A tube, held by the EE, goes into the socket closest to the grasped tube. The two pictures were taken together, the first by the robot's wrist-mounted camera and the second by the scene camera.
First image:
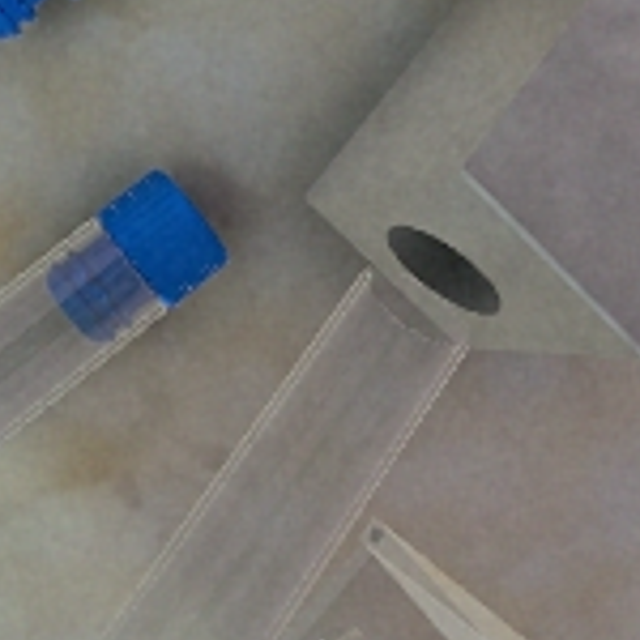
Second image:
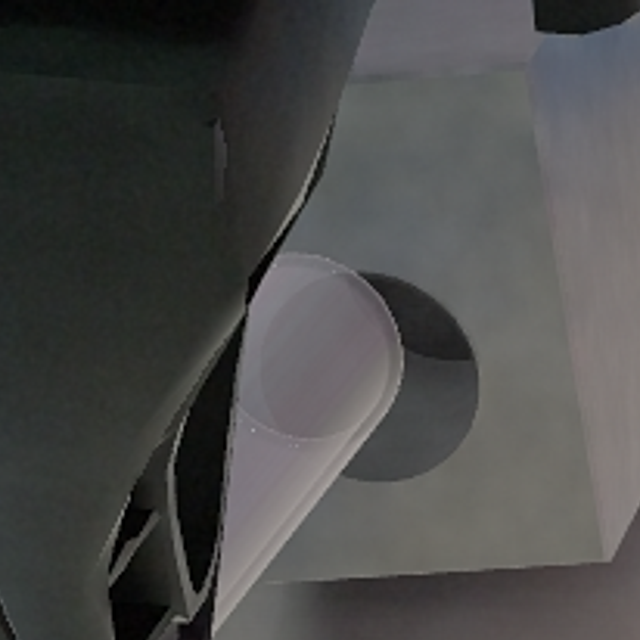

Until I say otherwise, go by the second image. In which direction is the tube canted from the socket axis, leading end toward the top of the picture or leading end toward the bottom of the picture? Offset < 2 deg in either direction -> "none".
down
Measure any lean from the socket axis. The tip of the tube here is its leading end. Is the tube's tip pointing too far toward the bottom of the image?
Yes
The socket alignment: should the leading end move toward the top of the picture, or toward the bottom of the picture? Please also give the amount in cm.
down, 0.49 cm
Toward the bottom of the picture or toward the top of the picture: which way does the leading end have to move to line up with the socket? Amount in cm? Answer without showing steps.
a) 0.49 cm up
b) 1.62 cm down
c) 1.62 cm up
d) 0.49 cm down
d
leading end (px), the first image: [415, 308]
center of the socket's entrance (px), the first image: [442, 270]
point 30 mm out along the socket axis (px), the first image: [299, 467]
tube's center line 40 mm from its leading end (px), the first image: [214, 601]
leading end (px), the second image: [302, 351]
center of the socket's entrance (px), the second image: [369, 377]
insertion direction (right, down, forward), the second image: [0.19, -0.41, 0.89]
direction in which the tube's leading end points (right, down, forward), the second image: [0.19, -0.36, 0.91]
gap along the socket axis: 0.79 cm
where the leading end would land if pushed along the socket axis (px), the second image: [329, 313]
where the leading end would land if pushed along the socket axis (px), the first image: [452, 257]
